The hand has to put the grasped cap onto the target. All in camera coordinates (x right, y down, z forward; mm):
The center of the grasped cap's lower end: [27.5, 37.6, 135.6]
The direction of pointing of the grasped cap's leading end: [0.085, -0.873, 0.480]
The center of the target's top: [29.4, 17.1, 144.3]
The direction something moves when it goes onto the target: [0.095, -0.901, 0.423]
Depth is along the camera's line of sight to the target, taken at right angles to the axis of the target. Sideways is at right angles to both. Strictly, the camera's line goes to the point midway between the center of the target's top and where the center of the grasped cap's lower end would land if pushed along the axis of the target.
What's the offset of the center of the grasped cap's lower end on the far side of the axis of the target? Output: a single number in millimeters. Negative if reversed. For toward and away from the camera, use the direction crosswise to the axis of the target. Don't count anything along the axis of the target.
0.9
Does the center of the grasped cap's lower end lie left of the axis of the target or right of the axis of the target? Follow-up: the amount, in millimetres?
Right, 0.1 mm
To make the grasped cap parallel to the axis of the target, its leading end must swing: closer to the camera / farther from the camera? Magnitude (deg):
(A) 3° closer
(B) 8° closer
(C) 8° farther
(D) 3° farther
A
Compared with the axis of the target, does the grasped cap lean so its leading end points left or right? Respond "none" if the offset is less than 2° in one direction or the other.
none
